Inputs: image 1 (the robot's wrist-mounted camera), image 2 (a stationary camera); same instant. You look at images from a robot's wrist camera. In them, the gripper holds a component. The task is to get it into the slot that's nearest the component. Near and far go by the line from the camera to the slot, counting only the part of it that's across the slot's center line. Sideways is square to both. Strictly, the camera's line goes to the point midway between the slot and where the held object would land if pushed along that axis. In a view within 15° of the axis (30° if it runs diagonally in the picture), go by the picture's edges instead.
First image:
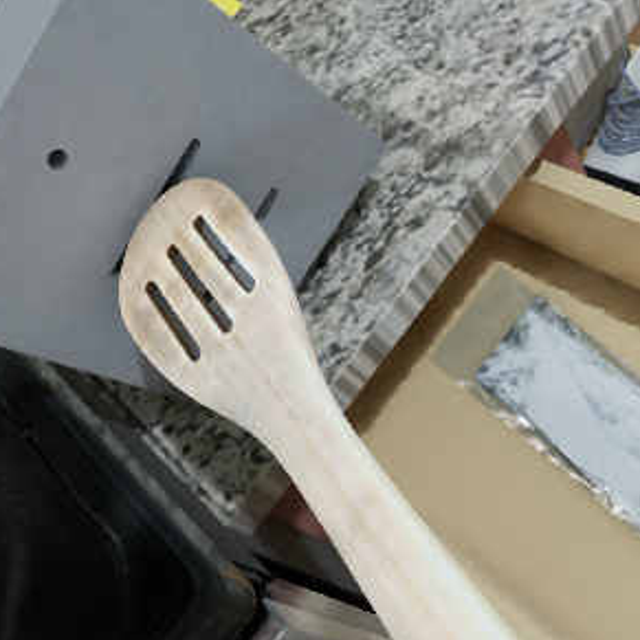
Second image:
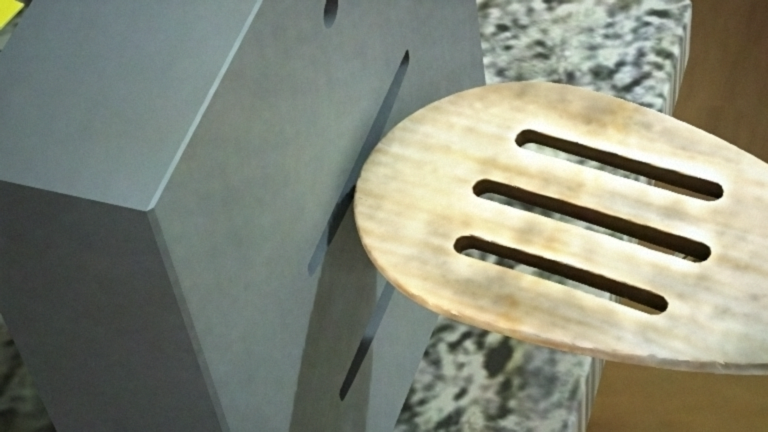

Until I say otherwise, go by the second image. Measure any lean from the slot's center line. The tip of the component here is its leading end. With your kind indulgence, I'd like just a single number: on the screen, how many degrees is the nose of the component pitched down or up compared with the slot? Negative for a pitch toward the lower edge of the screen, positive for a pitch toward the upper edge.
+4°
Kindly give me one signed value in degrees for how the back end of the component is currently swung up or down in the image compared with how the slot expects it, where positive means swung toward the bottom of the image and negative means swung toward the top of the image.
+4°
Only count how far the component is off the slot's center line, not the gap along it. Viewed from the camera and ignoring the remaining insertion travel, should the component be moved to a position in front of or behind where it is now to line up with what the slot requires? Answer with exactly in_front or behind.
behind
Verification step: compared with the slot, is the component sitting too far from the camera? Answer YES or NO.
NO
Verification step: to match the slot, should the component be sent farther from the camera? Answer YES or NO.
YES
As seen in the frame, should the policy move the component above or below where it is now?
Below
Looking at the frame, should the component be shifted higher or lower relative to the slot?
Lower
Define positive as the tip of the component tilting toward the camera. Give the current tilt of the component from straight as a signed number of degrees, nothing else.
-7
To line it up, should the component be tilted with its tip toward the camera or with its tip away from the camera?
Tilt it 7° with its tip toward the camera.
